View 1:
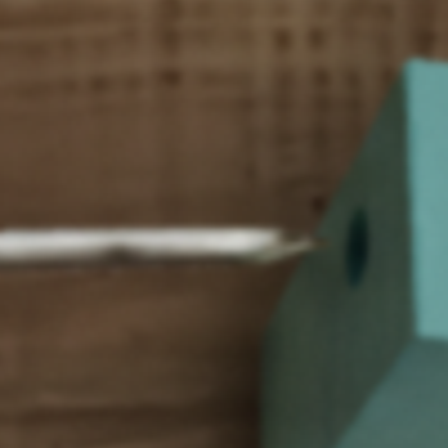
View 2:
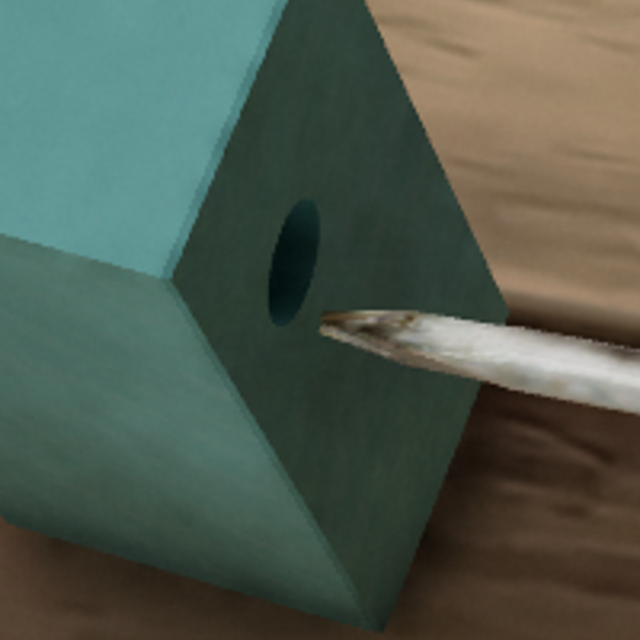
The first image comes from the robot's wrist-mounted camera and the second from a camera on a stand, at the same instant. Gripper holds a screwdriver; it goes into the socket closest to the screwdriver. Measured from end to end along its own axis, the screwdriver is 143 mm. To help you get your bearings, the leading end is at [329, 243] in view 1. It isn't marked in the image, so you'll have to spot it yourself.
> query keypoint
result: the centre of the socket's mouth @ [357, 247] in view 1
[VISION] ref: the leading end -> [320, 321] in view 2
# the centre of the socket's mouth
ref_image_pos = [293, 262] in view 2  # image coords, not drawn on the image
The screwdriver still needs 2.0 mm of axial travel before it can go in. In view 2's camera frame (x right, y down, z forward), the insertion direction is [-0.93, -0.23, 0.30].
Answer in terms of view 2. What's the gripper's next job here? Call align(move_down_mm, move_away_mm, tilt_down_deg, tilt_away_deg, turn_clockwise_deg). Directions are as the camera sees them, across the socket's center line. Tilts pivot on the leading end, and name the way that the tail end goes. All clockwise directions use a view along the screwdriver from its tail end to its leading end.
align(-3.7, -3.4, 4, -4, 0)
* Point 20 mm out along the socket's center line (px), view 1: [172, 231]
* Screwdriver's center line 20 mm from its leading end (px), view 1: [147, 247]
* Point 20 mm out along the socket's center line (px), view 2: [545, 331]
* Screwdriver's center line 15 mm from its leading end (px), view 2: [515, 359]
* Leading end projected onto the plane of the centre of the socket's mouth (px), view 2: [295, 314]
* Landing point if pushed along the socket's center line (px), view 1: [347, 245]
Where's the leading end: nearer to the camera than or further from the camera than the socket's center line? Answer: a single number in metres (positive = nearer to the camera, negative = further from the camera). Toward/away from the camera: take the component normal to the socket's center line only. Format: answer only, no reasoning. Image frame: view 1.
-0.0050
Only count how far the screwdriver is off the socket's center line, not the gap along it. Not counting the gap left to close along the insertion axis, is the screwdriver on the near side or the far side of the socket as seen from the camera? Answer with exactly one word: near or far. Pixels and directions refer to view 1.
far
